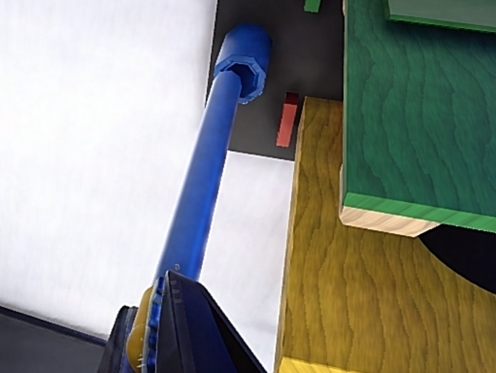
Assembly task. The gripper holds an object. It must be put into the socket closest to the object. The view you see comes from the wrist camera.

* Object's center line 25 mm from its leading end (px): (219, 113)
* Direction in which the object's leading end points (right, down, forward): [0.21, -0.61, 0.77]
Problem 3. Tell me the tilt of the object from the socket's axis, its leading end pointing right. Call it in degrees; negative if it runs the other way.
-1.0
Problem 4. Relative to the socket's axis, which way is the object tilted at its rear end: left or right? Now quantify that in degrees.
1.0° right
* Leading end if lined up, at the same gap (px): (235, 90)
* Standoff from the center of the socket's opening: 0.89 cm
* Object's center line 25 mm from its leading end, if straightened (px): (218, 114)
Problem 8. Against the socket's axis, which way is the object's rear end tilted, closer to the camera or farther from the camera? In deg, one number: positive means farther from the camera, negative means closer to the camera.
-1.2
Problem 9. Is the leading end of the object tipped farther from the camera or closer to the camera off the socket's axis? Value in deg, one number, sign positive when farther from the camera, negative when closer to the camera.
+1.2
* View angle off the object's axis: 24.6°
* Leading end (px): (228, 80)
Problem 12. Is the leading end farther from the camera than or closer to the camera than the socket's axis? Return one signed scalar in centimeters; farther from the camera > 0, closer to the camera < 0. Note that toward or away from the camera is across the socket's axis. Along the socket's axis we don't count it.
-0.31
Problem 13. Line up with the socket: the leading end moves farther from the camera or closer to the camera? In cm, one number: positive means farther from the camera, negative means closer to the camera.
+0.31
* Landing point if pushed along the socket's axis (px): (231, 69)
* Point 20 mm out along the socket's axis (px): (231, 105)
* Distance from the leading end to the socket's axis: 0.46 cm
